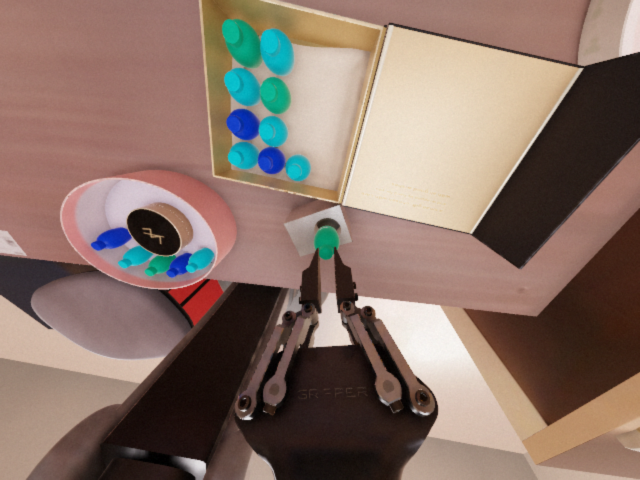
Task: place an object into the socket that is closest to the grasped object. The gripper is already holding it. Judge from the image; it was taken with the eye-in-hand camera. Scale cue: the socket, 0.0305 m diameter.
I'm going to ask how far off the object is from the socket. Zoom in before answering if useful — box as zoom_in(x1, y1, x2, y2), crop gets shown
zoom_in(270, 180, 370, 280)
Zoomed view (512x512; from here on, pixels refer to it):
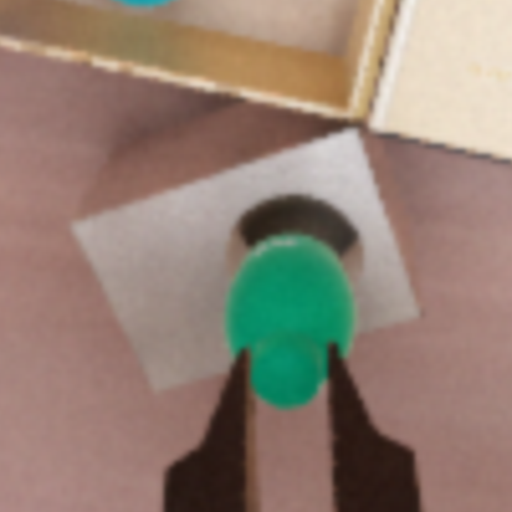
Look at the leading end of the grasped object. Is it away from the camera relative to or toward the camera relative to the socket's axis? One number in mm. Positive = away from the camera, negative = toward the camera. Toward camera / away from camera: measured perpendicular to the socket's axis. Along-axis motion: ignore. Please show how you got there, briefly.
Leading end at (292, 280), socket at (294, 259)
Gap along the axis ≈ 1.9 mm
Pushed straight in, it lands at (292, 276)
Its miss has a component of 16.8 px away from the camera
Scale that way ≈ 4.05 px/mm
Offset = 16.8 / 4.05 = 4.1 mm
Answer: +4.1
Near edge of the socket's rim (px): (301, 194)
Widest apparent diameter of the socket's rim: 139 px
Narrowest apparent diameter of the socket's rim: 124 px
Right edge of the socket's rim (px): (363, 266)
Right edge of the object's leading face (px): (345, 285)
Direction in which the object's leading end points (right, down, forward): [0.06, -0.47, 0.88]
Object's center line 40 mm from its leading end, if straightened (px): (281, 380)
